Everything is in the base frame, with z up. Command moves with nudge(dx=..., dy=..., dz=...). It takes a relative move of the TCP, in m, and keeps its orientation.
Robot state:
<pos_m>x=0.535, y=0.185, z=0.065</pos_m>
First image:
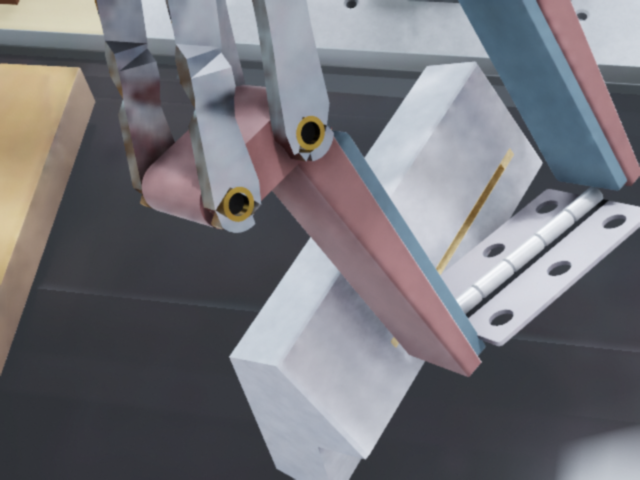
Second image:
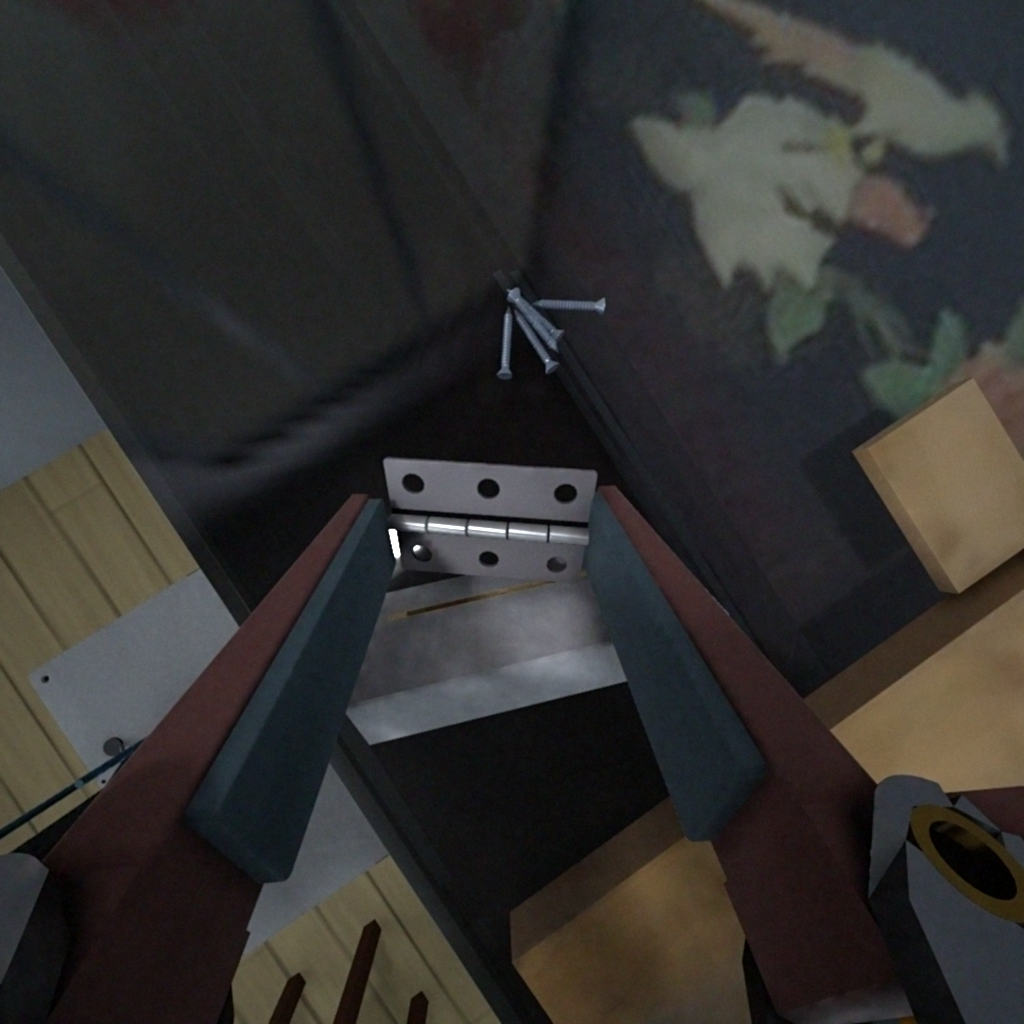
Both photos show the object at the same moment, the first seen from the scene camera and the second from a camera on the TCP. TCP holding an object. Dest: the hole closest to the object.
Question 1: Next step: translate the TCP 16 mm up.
nudge(dx=0.000, dy=0.000, dz=0.016)
